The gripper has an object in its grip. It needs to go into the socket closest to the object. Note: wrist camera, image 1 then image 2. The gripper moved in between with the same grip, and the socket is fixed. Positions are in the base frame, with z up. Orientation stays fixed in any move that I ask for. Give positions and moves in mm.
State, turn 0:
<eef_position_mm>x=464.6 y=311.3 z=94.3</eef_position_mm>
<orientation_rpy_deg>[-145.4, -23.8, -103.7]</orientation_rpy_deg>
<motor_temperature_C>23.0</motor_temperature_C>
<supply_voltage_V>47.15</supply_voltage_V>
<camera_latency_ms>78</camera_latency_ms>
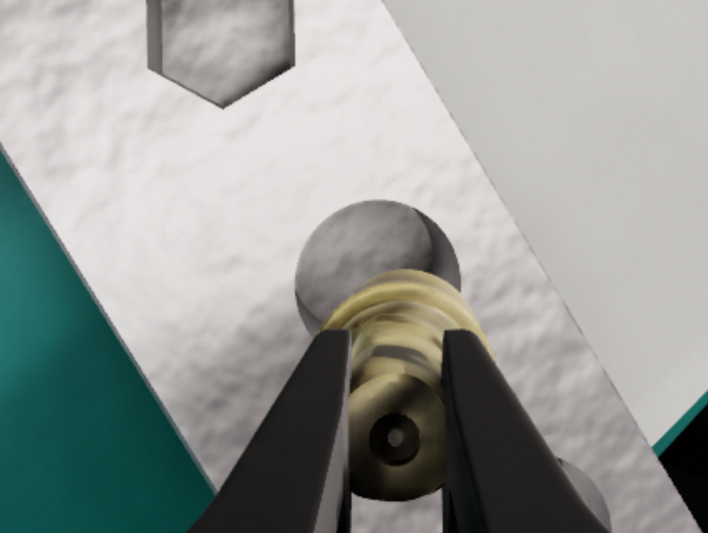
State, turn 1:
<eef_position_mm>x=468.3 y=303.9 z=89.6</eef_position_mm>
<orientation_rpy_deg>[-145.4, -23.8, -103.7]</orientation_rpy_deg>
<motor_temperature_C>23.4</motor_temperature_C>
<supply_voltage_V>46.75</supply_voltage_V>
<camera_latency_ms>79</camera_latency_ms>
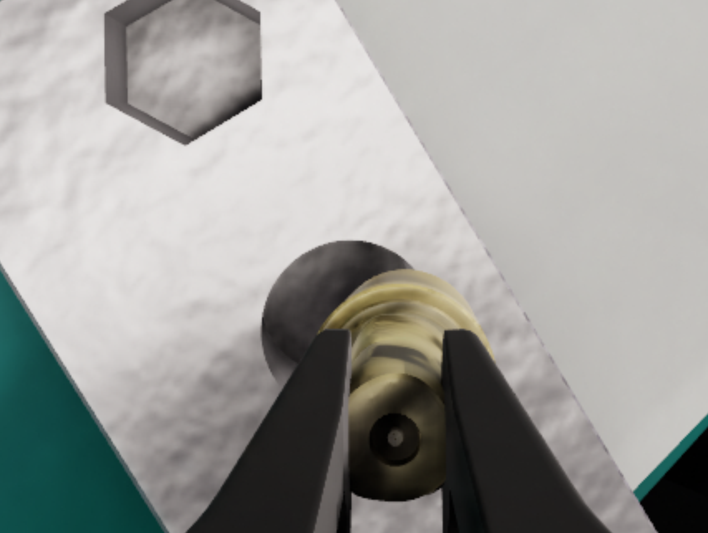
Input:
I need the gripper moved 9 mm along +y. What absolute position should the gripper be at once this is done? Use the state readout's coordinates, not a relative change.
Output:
x=468.3 y=312.9 z=89.6
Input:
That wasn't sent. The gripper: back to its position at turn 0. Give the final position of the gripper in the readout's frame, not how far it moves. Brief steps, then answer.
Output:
Now at x=468.3 y=303.9 z=89.6
Move by x=-3.7 y=7.4 z=4.7
x: 468.3 - 3.7 = 464.6
y: 303.9 + 7.4 = 311.3
z: 89.6 + 4.7 = 94.3
Answer: x=464.6 y=311.3 z=94.3
